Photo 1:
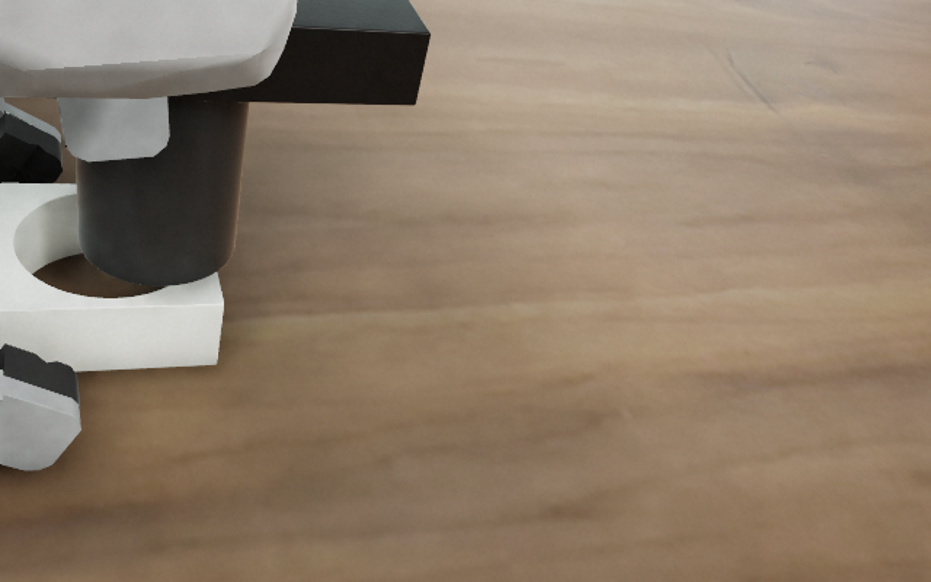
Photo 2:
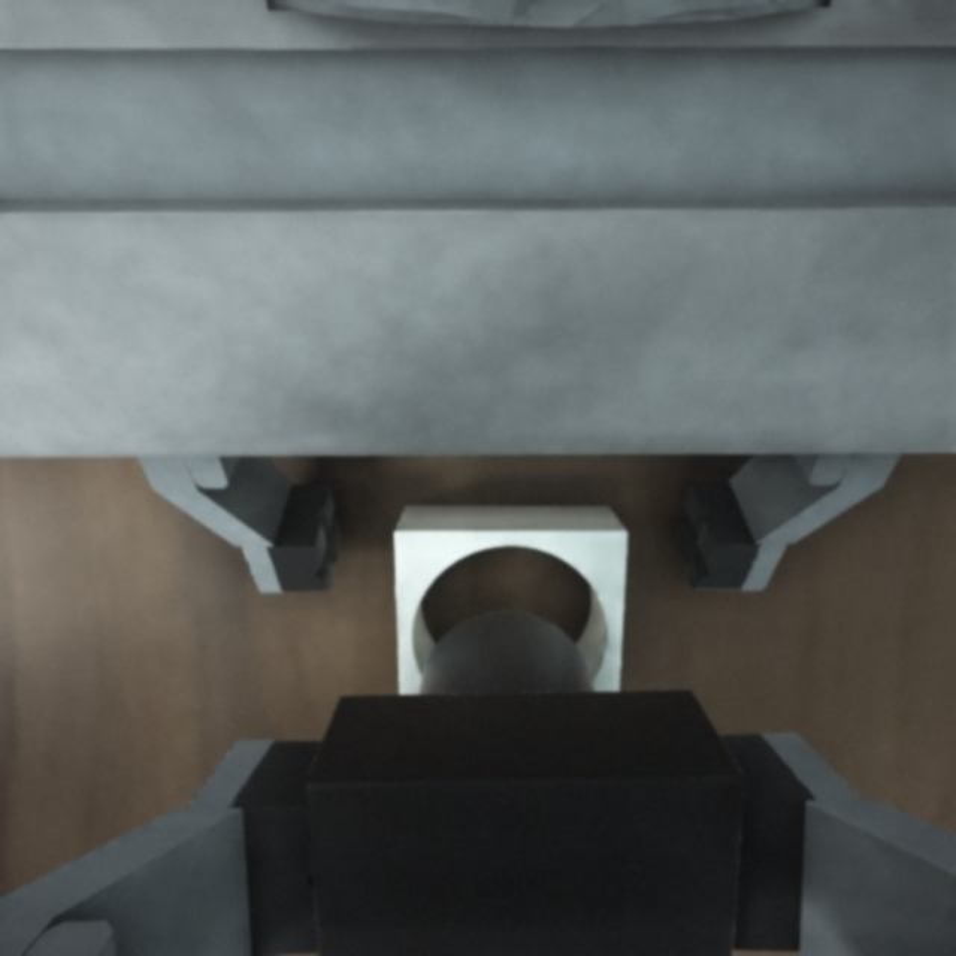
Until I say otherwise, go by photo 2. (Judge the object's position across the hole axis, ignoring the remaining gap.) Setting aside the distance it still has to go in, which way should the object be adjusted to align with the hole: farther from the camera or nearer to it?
Nearer

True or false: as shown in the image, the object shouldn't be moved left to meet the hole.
True

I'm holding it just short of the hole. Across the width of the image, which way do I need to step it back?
To the right.

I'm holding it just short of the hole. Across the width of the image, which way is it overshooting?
To the left.
